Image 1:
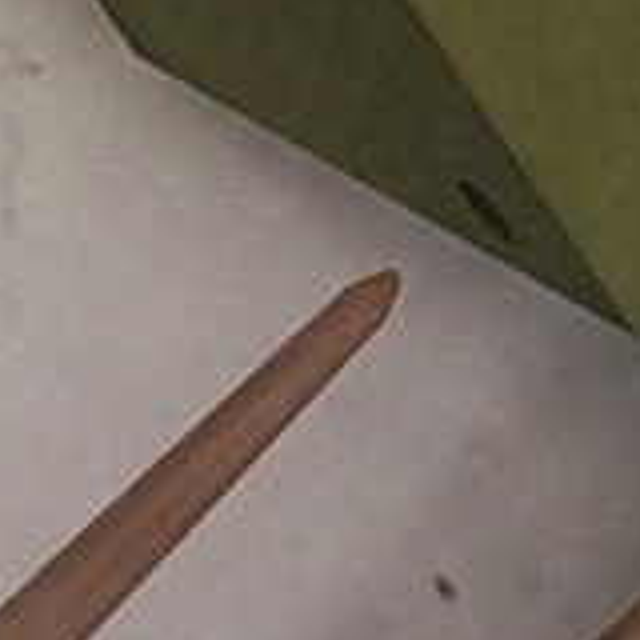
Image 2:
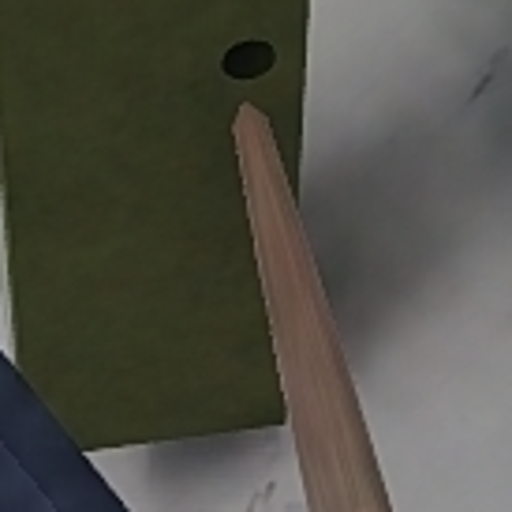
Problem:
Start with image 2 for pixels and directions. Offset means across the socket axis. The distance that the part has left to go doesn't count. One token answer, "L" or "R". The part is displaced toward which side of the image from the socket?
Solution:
L

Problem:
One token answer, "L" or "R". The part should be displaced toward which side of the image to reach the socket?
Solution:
R

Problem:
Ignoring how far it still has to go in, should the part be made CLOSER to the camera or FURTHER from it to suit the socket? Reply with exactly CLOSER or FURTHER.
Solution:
FURTHER

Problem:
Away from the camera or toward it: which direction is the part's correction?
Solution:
Away from the camera.

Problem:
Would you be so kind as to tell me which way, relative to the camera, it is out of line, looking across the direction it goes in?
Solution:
Toward the camera

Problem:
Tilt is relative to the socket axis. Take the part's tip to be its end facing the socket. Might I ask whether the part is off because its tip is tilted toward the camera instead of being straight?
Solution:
No

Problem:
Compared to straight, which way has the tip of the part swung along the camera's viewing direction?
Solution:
Away from the camera

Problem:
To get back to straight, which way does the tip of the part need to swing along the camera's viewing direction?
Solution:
Toward the camera
